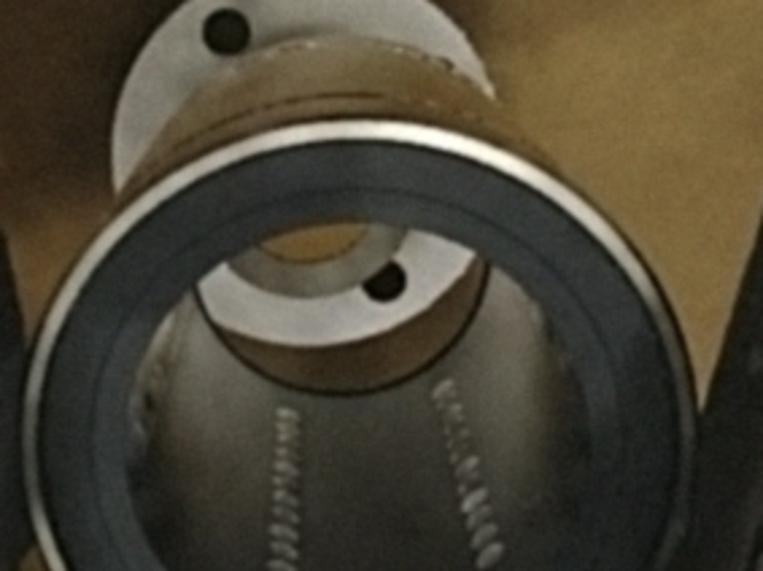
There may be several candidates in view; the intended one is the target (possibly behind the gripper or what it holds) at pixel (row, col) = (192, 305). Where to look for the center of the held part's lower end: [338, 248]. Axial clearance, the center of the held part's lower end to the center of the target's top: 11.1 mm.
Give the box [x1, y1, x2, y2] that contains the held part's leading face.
[125, 34, 553, 450]
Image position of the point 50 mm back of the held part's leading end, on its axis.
[349, 373]
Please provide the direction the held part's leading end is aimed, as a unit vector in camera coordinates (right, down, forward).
[0.03, -0.21, 0.98]
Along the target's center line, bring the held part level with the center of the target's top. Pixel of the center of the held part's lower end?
[338, 225]
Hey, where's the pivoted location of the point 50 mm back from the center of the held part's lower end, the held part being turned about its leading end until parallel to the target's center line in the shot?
[343, 400]
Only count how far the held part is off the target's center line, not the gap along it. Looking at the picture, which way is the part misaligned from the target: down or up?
Down
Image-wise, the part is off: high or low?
Low
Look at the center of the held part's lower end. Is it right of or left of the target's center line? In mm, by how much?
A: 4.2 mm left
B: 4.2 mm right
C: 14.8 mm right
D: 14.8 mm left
B
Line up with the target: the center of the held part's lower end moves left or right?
Left
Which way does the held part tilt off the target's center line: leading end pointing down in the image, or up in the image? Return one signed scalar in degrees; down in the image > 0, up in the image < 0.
3
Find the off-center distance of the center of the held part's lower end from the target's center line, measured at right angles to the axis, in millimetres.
6.0 mm
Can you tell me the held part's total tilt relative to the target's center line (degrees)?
3°
